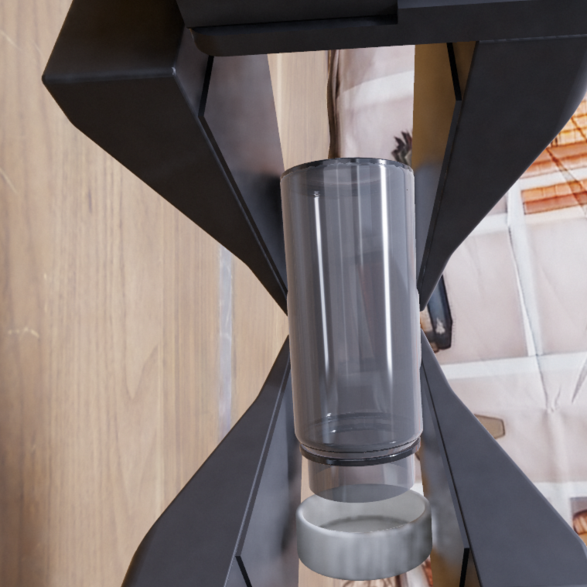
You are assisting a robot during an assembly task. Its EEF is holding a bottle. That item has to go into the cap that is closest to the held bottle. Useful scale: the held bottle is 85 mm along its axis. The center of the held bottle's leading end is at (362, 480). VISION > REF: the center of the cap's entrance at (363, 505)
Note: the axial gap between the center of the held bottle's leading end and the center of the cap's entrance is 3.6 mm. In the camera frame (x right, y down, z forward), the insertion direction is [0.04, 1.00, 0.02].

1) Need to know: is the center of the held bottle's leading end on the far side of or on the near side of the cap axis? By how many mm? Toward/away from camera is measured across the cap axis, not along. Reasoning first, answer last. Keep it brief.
Leading end at (362, 480), cap at (363, 505)
Gap along the axis ≈ 3.6 mm
Pushed straight in, it lands at (362, 492)
Its miss has a component of 12.7 px to the far side
Scale that way ≈ 1.31 px/mm
Offset = 12.7 / 1.31 = 9.7 mm
Answer: Far side, 9.7 mm
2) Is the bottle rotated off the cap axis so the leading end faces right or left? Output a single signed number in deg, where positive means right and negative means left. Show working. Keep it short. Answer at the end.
Leading end at (362, 480)
50 mm back along its center line: (353, 304)
If it were straight, that would be at (354, 304)
The difference has a component of 1.1 px left
At about 3.57 px/mm, that's 1.1 / 3.57 = 0.3 mm
Its back end leans asin(0.3 / 50) = 0° that way
Answer: 0
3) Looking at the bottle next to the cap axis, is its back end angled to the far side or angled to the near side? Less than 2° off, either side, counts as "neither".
Near side
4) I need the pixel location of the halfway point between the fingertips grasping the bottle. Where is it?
(359, 345)
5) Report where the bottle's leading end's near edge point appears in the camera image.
(363, 502)
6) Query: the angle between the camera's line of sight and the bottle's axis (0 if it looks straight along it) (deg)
69°
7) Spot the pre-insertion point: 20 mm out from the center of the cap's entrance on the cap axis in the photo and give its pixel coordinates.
(360, 430)
